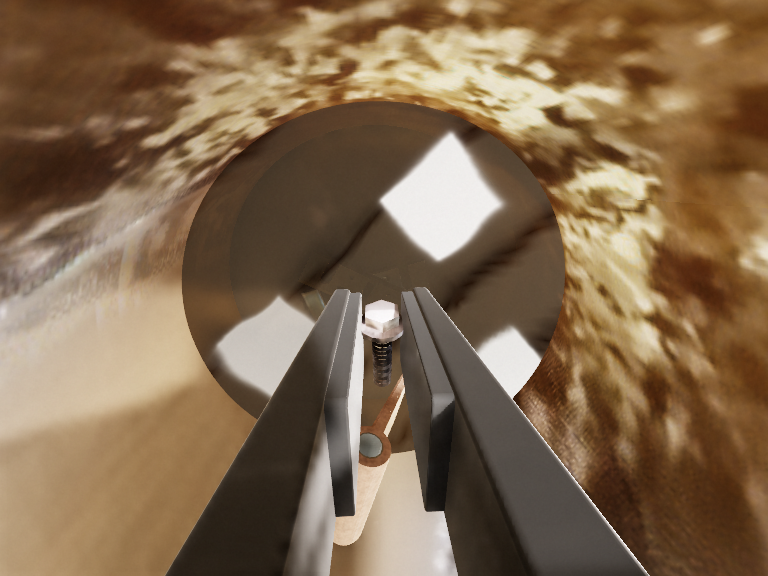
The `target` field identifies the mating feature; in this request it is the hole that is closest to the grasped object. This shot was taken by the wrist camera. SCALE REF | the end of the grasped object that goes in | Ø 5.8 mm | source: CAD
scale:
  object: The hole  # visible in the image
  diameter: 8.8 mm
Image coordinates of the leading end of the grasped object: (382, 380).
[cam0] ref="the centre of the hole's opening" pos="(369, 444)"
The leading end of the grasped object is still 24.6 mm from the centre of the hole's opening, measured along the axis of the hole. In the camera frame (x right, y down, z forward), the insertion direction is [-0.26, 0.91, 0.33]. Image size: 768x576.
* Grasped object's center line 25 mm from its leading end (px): (381, 318)
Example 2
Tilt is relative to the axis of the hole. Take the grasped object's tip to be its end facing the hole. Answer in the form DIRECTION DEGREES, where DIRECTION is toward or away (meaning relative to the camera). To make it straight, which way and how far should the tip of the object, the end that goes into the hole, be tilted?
toward 16
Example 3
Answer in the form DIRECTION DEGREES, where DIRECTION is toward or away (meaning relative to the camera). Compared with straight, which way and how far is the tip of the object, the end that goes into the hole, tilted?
away 16
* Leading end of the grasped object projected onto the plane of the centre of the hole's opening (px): (364, 437)
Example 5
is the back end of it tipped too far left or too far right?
left
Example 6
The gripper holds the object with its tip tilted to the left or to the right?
The tip is tilted to the right.
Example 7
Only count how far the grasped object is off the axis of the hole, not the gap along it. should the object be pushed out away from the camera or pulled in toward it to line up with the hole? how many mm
pulled in toward the camera, 2 mm
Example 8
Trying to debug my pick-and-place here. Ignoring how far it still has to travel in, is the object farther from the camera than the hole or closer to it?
Farther
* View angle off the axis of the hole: 41 degrees
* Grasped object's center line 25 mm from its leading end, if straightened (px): (404, 310)
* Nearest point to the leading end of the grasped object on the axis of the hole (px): (388, 387)
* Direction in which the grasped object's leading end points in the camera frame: [0.00, 0.84, 0.54]
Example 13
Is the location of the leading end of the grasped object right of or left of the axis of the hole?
Left
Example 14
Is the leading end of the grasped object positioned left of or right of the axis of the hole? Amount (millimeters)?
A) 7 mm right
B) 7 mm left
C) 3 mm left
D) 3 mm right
C
